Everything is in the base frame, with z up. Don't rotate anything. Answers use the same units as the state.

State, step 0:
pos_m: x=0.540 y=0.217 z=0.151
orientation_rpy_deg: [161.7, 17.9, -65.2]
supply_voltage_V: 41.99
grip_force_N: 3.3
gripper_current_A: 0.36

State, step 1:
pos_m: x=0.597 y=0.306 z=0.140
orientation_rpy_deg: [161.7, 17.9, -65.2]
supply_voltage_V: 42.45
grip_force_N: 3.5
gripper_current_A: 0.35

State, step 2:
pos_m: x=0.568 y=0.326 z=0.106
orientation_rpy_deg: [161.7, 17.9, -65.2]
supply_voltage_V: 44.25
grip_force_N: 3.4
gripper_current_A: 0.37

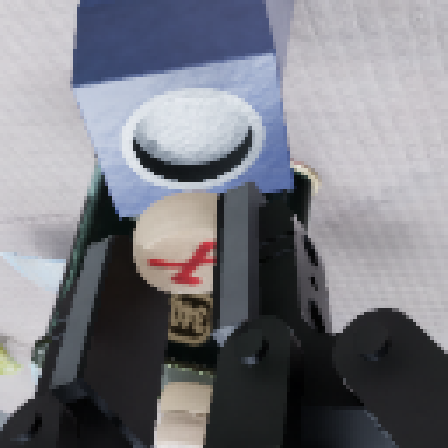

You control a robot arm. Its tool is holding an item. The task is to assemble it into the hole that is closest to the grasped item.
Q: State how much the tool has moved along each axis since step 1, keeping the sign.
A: x=-0.029 y=0.020 z=-0.034
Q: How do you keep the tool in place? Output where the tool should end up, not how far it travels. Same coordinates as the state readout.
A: x=0.568 y=0.326 z=0.106
